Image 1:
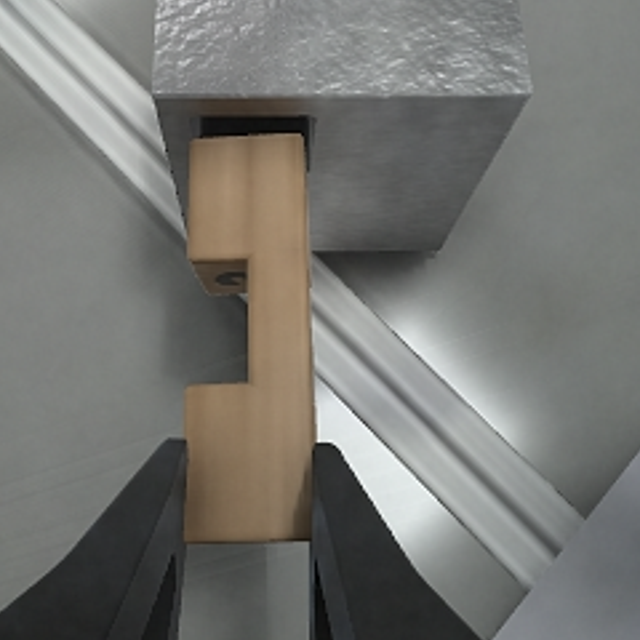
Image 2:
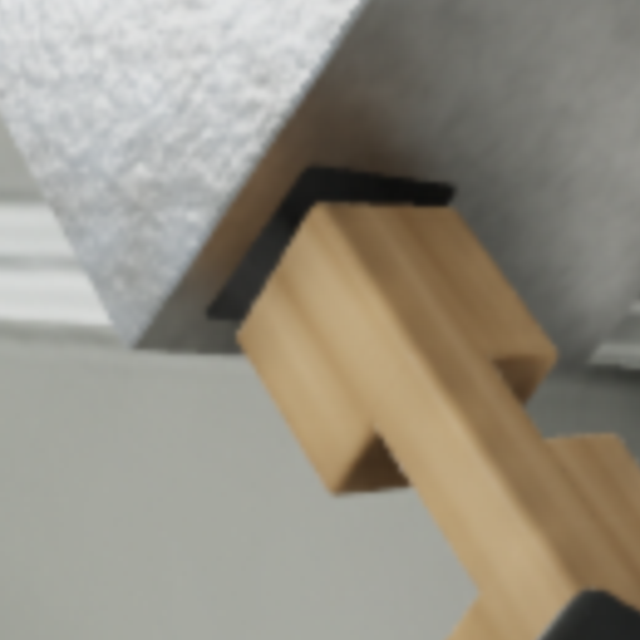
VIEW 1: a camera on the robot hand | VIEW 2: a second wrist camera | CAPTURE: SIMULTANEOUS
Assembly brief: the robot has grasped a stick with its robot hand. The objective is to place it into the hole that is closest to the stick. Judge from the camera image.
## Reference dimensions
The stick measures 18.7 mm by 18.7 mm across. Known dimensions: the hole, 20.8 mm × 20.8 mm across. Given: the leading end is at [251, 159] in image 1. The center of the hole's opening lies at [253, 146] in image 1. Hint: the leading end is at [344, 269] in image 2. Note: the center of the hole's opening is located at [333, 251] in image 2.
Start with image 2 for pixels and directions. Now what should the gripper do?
Turn the stick 5° clockwise, as seen from its rear end. Then slide it straight in.

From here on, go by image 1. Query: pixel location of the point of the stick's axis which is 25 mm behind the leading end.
[253, 297]

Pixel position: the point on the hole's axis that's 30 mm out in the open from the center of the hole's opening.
[253, 312]

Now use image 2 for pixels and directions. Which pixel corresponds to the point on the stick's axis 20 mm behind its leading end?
[440, 414]

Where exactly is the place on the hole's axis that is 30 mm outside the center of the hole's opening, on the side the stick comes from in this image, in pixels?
[476, 474]

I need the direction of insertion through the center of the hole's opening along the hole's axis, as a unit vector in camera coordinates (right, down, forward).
[-0.51, -0.67, 0.54]

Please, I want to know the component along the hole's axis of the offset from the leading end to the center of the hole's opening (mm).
2.2

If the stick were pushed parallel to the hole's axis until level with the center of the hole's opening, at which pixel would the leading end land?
[335, 253]

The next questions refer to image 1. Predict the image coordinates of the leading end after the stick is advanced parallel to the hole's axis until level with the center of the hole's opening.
[251, 148]
